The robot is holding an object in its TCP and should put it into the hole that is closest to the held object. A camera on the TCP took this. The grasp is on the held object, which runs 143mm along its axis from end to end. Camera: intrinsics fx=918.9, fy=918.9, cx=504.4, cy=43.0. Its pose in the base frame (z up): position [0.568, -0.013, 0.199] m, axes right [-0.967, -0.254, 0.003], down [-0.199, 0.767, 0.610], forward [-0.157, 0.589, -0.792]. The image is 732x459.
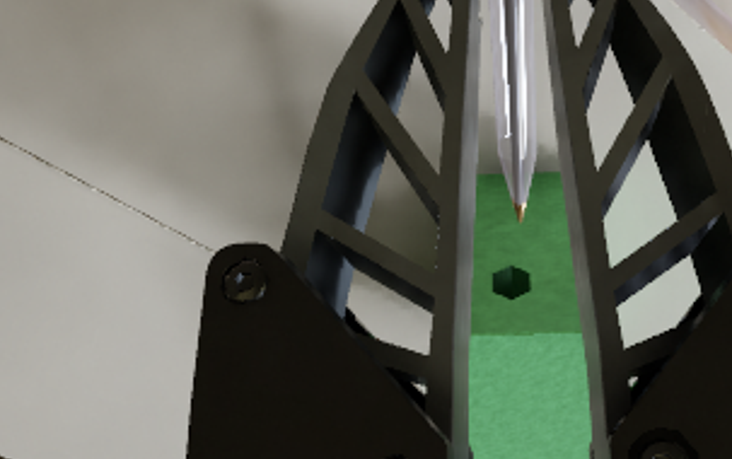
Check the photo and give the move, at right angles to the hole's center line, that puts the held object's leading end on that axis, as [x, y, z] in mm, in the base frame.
[2.1, 0.6, 1.8]

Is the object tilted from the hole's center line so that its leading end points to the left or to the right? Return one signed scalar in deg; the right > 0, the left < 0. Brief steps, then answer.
Leading end at (520, 221)
30 mm back along its center line: (515, 103)
If it were straight, that would be at (515, 101)
The difference has a component of 0.5 px to the left
At about 5.95 px/mm, that's 0.5 / 5.95 = 0.1 mm
Its rear end leans asin(0.1 / 30) = 0° that way
Answer: 0

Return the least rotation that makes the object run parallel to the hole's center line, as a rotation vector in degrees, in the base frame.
[1, 0, 0]

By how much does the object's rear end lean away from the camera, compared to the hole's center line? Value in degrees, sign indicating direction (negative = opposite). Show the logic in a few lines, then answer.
If it were straight, the object would be seen about 41° from end-on
It's seen about 41° from end-on
Its rear end leans 41 - 41 = 0°
Answer: 0

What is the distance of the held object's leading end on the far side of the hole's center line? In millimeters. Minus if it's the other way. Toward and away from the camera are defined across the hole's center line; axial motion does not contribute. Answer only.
1.7

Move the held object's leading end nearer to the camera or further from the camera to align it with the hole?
nearer

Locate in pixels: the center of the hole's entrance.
(511, 282)

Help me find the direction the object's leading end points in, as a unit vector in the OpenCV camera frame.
[0.04, 0.78, 0.62]

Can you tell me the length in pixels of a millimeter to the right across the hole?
5.1

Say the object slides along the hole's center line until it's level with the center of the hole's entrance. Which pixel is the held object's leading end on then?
(522, 274)
